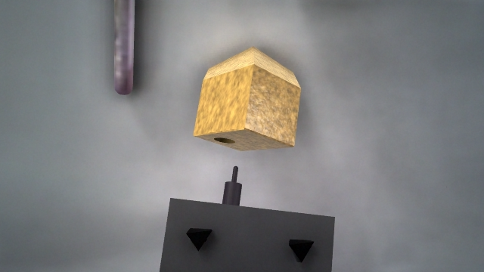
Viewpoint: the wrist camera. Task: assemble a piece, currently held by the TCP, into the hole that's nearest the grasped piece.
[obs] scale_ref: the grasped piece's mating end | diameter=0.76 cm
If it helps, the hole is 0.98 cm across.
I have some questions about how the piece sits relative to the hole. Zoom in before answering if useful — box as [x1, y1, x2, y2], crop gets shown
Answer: [200, 120, 300, 220]
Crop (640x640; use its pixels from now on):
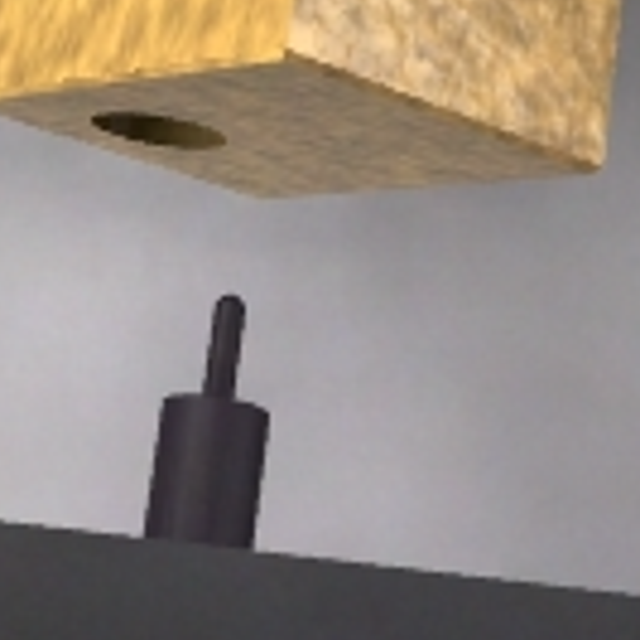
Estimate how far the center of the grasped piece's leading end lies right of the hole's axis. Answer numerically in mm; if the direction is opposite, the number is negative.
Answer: +7
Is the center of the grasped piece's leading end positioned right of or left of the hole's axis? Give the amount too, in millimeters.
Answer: right, 7 mm
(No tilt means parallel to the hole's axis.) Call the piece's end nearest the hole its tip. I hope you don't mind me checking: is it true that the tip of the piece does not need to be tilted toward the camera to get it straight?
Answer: No
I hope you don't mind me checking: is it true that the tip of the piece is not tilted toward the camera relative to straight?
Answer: Yes
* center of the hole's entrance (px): (159, 131)
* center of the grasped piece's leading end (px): (232, 294)
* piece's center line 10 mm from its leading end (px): (212, 433)
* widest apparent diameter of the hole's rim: 137 px
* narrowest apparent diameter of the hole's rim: 29 px
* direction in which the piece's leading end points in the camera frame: [0.13, -0.93, 0.35]
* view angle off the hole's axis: 78°
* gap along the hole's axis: 11 mm
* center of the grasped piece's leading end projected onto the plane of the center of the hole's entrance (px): (253, 146)
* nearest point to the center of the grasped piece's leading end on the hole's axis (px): (135, 279)
